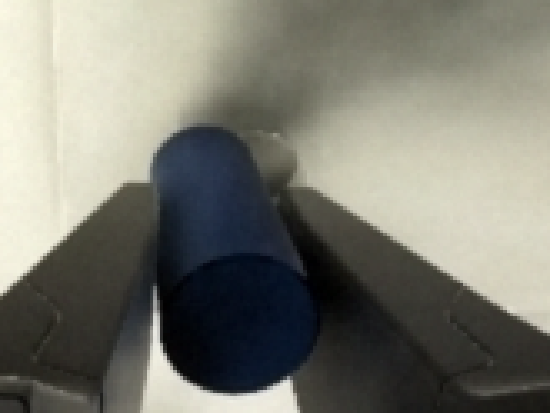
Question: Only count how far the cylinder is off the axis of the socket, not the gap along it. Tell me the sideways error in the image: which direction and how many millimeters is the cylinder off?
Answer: Left, 8 mm
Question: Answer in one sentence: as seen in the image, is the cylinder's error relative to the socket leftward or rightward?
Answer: Its error is leftward.
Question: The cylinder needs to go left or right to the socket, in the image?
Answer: Right
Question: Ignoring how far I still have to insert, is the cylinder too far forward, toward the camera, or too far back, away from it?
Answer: It's too far forward.
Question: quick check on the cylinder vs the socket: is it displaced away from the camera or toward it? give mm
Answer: toward the camera, 3 mm
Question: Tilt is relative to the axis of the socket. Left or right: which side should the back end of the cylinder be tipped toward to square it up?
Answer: Left
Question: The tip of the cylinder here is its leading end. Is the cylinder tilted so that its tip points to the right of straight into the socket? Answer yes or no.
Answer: no
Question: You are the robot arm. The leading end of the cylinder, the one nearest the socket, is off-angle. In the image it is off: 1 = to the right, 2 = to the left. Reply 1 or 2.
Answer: 2
